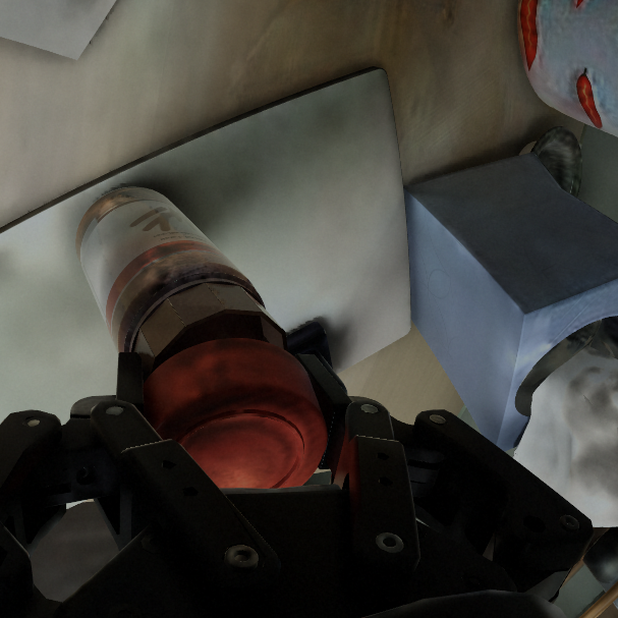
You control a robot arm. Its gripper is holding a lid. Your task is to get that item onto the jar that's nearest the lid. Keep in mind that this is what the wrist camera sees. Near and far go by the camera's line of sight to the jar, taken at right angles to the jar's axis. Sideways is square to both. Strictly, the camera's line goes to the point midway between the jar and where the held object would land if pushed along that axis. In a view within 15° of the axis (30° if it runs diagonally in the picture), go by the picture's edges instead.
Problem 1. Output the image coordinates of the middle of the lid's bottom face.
[224, 412]
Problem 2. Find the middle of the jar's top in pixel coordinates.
[221, 376]
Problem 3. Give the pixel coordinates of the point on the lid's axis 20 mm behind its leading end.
[235, 461]
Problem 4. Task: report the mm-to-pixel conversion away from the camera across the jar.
2.3
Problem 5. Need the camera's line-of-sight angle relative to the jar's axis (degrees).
45°
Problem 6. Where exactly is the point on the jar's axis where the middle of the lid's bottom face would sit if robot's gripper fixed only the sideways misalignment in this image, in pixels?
[233, 396]
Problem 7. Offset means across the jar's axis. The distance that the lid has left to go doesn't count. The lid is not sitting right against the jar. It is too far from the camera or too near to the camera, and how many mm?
Too far from the camera, by 3.8 mm.
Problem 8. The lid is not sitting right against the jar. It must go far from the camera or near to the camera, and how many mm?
Near to the camera, by 3.8 mm.
